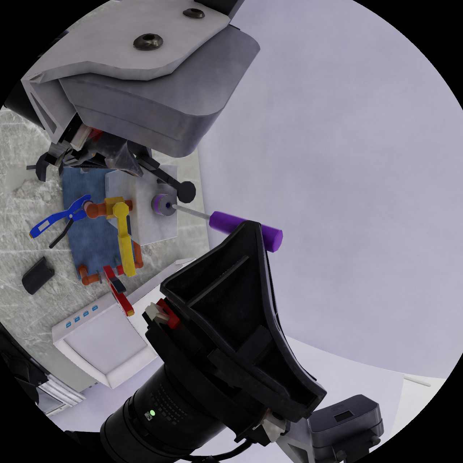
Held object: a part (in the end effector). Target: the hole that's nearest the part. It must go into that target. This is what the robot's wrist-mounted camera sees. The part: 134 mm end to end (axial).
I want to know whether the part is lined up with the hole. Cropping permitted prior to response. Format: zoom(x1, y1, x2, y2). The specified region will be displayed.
zoom(120, 150, 220, 250)
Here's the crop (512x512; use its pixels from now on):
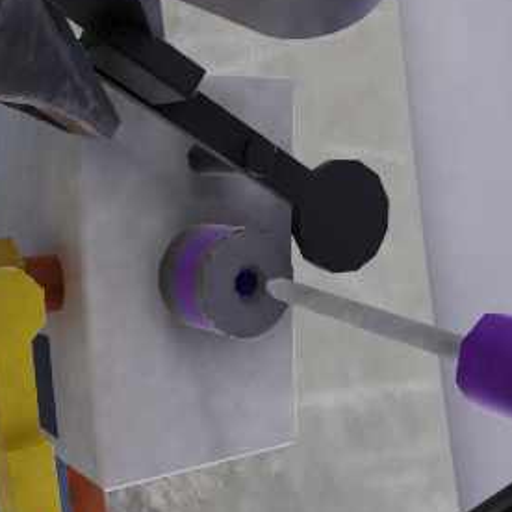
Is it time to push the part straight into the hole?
No. Swing the part's tail end 4.5° toward the top of the picture, pivoting on its leading end. Move the part 0.57 cm further from the camera. Then push it straight in.
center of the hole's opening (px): (249, 283)
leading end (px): (270, 285)
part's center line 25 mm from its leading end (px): (334, 306)
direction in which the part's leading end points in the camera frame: [-0.78, -0.28, 0.56]
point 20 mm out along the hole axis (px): (293, 292)
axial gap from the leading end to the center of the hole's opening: 1.83 cm
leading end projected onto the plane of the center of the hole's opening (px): (230, 278)
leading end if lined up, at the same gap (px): (289, 291)
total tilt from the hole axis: 4.8°
